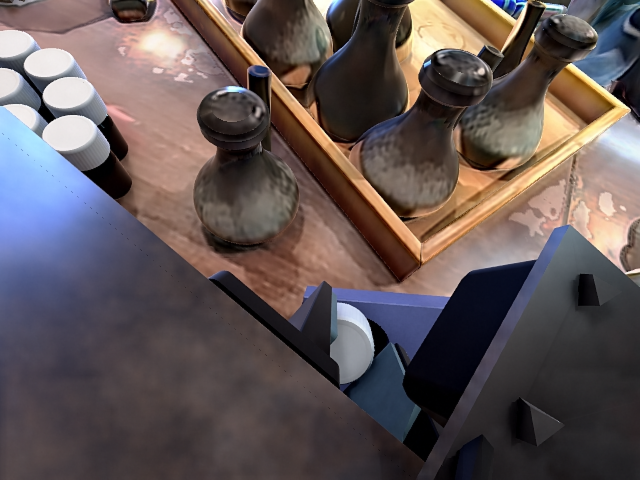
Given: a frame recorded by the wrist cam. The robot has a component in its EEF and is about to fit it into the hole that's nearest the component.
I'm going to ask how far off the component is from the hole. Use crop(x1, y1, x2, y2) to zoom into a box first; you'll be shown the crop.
crop(240, 230, 440, 430)
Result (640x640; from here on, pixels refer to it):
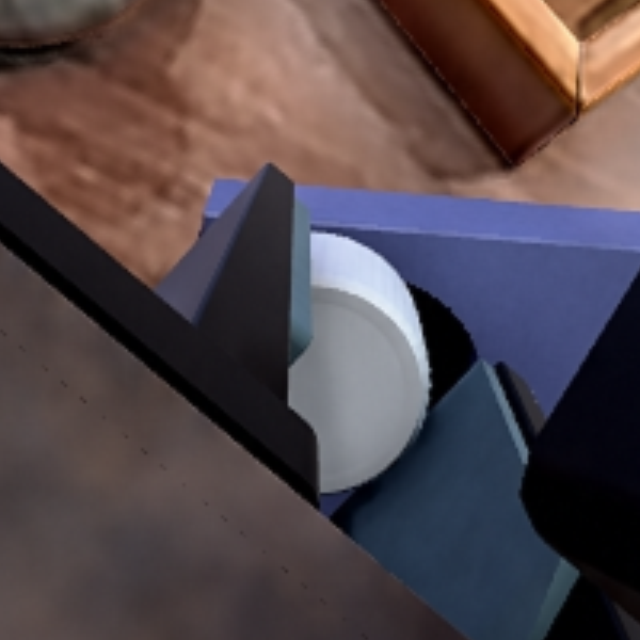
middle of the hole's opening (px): [366, 381]
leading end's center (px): [312, 334]
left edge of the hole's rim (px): [253, 378]
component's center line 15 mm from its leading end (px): [313, 386]
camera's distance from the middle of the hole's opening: 14.8 cm
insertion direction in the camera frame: [0.08, -0.19, 0.98]
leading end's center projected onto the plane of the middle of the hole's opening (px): [313, 312]
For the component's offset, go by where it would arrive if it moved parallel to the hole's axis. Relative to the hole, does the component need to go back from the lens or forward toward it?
Back from the lens, 9.9 mm.
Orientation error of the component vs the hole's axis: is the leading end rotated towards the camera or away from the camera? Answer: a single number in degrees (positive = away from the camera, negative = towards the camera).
5
